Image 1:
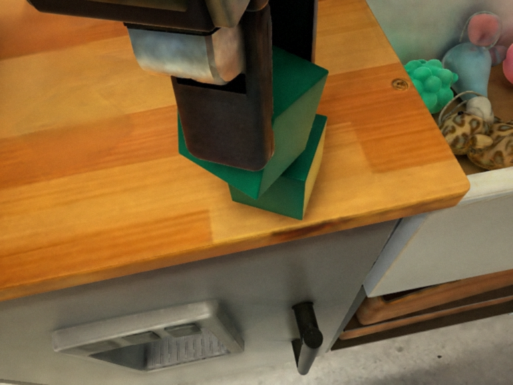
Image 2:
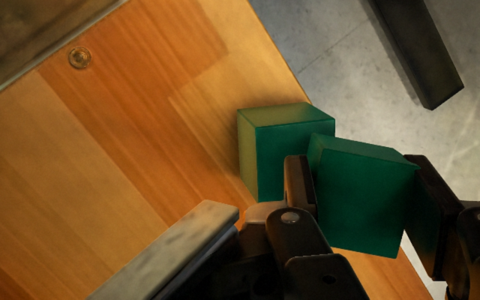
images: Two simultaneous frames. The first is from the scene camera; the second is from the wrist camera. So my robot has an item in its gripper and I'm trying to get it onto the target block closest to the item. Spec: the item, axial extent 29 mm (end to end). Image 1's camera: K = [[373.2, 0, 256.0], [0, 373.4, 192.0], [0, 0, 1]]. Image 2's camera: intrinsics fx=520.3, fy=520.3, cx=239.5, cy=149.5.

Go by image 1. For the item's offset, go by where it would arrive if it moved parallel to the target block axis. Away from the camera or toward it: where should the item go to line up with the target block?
Away from it
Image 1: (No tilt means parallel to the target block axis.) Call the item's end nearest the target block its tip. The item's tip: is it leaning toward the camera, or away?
toward
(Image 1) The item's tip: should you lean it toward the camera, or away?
away
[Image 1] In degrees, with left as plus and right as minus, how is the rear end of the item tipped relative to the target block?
-12°
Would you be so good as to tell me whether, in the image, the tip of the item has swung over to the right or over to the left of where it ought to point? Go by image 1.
It has swung 12° over to the left.
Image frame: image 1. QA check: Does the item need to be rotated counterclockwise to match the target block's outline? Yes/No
Yes
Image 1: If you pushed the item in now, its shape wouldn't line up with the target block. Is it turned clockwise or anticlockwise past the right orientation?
It's turned clockwise past it.
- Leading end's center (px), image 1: [243, 151]
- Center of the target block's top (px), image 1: [275, 136]
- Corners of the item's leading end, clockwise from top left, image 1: [177, 153], [233, 111], [305, 149], [256, 201]
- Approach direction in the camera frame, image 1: [0.07, 0.51, 0.86]
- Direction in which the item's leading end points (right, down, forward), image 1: [-0.13, 0.66, 0.74]
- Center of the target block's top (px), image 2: [297, 163]
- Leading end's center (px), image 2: [343, 180]
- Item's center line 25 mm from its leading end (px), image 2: [357, 201]
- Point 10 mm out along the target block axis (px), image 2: [307, 172]
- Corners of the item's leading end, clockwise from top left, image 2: [311, 132], [394, 148], [374, 227], [293, 211]
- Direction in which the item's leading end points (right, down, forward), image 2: [0.02, -0.19, 0.98]
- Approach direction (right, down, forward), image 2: [-0.23, -0.30, 0.93]
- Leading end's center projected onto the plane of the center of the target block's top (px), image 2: [334, 173]
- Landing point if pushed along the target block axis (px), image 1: [246, 165]
